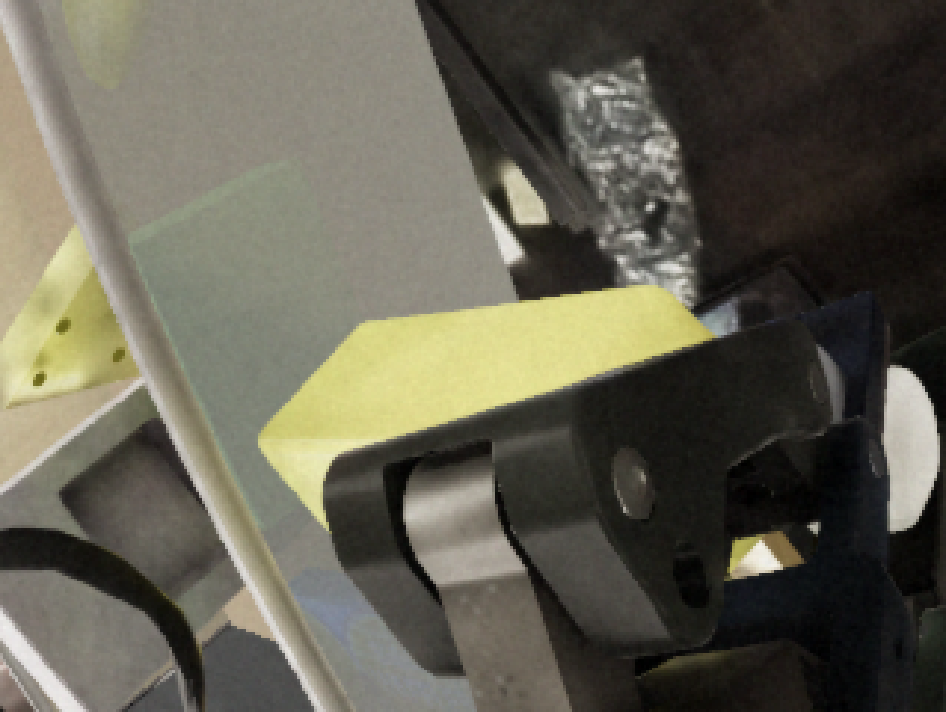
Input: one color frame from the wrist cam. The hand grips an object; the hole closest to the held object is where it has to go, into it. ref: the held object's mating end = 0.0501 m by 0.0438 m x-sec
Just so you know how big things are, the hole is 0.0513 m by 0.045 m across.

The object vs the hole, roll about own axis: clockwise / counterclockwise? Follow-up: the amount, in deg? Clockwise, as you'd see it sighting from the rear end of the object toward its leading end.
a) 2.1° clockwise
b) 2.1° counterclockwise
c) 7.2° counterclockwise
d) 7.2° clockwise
c

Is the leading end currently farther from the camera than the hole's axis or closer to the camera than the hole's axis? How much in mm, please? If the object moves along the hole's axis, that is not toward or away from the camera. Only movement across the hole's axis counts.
farther, 8 mm

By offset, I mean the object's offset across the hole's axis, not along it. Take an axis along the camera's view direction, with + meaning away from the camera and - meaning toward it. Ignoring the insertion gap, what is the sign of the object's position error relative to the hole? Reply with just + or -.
+

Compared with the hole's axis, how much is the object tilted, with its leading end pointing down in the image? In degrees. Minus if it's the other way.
-9.8

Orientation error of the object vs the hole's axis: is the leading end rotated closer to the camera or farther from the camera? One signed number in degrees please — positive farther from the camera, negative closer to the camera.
-2.4

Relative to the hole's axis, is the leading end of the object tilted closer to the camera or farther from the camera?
closer
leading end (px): (369, 454)
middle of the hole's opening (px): (155, 516)
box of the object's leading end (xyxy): [249, 314, 472, 592]
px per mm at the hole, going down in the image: 3.2
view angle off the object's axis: 37.7°
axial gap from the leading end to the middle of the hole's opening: 117 mm
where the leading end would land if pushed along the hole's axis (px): (174, 504)
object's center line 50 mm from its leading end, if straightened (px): (505, 415)
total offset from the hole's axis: 8 mm
